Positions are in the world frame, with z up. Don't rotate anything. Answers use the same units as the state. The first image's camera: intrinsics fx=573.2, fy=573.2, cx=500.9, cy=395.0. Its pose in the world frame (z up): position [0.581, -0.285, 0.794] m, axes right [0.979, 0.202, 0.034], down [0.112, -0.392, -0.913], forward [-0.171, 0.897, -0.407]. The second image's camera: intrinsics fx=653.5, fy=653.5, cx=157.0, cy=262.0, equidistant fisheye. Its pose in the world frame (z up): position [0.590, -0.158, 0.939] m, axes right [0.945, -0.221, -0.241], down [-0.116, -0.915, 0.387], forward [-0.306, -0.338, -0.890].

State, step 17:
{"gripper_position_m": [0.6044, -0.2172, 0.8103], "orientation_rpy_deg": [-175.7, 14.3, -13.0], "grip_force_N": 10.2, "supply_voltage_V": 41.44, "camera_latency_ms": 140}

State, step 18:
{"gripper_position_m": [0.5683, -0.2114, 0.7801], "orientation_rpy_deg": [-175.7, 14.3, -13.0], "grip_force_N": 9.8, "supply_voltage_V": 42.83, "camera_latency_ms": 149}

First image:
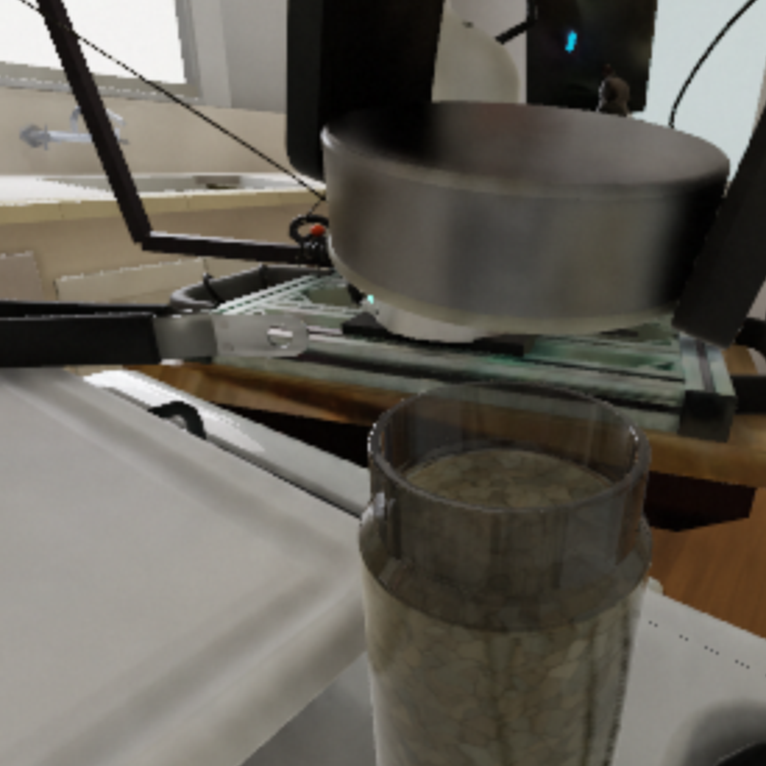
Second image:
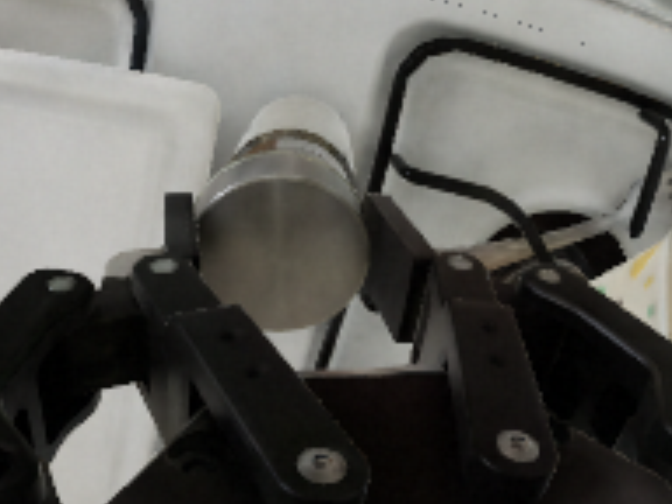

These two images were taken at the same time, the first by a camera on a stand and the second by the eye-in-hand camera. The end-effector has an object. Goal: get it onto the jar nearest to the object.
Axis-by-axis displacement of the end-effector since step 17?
[-0.0361, 0.0058, -0.0302]
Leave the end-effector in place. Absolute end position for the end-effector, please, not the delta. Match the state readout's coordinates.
[0.5683, -0.2114, 0.7801]
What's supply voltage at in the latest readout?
42.83 V
